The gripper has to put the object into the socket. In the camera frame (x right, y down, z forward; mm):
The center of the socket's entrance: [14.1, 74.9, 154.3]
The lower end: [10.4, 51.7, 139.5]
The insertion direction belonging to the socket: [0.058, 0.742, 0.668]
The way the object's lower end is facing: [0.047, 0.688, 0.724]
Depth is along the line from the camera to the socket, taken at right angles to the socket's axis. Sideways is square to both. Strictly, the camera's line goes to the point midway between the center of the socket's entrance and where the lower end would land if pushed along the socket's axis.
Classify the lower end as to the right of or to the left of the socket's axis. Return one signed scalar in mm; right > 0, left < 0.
-2

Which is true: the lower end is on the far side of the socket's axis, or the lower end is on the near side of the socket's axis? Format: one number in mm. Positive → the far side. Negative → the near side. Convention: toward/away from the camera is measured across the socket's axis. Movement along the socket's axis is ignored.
+4

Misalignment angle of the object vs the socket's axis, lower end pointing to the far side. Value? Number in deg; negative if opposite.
+4

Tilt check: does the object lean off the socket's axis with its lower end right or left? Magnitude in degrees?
Left, 1°
